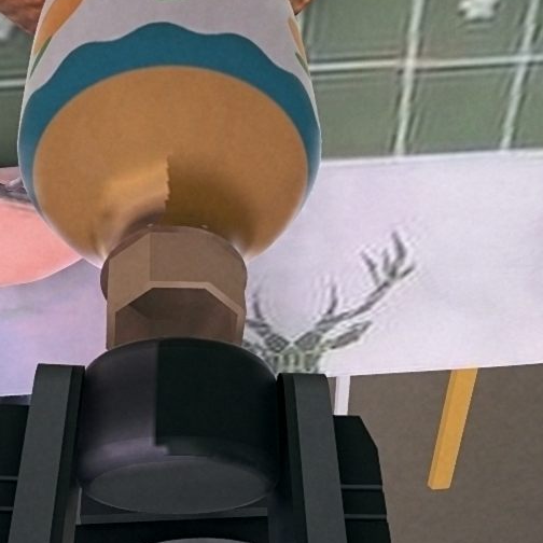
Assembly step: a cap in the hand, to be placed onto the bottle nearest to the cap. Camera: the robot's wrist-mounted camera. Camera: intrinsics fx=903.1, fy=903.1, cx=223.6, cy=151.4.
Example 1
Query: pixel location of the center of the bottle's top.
(174, 331)
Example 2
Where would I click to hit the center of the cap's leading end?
(179, 373)
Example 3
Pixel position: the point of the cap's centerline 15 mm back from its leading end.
(177, 470)
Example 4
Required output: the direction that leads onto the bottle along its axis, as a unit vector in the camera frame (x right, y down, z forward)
[-0.06, -0.61, 0.79]
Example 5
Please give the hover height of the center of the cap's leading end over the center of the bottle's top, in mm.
11.0 mm
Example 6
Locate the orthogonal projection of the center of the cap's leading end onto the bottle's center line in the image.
(175, 384)
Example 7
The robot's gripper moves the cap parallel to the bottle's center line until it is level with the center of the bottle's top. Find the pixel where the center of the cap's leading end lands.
(178, 319)
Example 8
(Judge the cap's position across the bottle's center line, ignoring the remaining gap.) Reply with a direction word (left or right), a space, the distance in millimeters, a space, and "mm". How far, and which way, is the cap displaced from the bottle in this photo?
right 0.6 mm
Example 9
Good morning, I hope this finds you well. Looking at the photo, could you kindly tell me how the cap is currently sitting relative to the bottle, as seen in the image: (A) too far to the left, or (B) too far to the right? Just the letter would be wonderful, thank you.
B
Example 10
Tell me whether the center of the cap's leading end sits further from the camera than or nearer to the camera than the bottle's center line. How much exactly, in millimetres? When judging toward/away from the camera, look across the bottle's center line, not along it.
Nearer, 2.8 mm
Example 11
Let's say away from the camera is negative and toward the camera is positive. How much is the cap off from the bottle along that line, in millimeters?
+2.8 mm
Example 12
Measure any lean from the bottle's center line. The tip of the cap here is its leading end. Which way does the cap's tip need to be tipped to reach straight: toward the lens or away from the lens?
Away from the lens, by 15°.
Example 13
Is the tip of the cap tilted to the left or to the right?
The tip is tilted to the right.
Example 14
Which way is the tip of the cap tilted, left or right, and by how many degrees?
Right, 2 degrees
